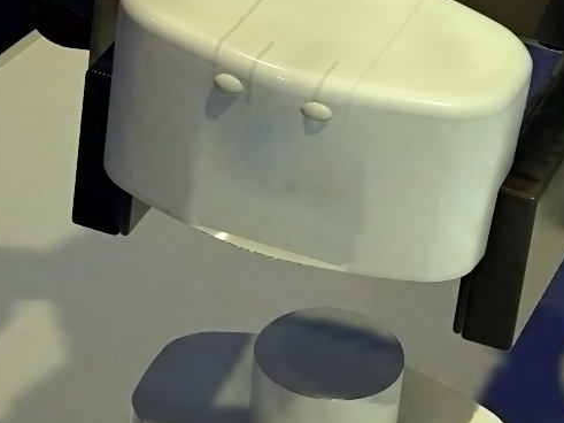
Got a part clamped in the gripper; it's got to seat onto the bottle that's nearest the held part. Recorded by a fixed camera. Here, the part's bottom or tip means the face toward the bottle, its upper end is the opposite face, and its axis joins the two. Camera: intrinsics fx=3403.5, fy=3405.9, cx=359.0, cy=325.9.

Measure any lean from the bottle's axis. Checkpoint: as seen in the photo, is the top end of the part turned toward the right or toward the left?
right

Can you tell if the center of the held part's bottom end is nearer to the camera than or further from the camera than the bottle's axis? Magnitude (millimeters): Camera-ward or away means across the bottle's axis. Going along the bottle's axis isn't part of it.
2.6 mm further

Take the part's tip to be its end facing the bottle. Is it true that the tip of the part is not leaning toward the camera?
No

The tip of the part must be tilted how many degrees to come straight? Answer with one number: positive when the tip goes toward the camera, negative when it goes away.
-4°

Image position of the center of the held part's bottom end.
[301, 192]

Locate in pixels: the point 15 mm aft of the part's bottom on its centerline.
[318, 81]

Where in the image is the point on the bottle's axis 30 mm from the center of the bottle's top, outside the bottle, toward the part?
[350, 147]

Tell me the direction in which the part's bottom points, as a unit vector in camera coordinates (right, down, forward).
[-0.14, 0.82, 0.55]

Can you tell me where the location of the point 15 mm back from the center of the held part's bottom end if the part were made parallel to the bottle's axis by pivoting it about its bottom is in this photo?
[311, 85]

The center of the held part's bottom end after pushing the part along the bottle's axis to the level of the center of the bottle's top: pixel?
[288, 335]

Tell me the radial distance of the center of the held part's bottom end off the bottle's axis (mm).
5.7
